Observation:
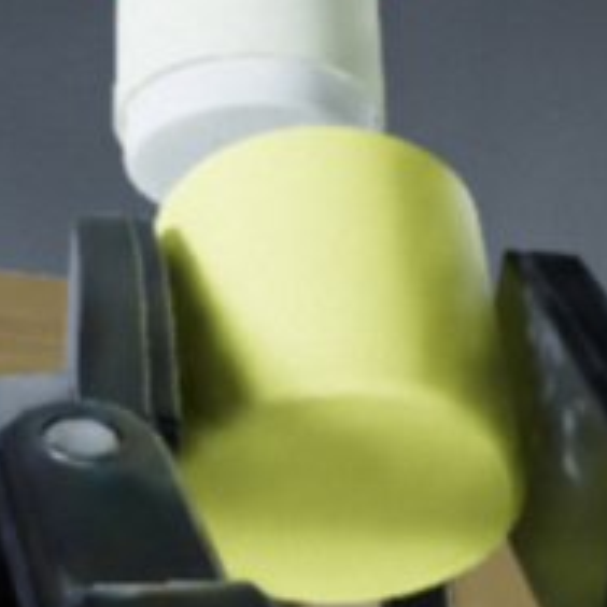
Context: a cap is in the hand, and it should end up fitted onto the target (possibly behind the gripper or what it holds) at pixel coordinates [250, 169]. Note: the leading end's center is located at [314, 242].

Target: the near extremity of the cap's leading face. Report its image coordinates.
[310, 124]

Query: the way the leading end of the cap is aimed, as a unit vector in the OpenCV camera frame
[0.03, -0.62, 0.78]

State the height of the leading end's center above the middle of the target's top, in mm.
10 mm

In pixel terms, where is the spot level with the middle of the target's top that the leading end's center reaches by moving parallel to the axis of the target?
[310, 148]

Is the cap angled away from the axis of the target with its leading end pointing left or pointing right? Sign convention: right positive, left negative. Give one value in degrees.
-2

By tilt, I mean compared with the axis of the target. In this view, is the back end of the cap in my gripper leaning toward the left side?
No

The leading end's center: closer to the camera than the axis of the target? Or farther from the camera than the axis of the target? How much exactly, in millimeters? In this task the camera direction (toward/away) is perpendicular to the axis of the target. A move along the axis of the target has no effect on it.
closer, 4 mm

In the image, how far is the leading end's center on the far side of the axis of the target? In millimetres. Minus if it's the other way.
-4

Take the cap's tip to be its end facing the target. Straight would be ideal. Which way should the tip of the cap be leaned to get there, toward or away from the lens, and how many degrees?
Toward the lens, 16°

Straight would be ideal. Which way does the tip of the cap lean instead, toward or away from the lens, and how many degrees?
Away from the lens, 16°
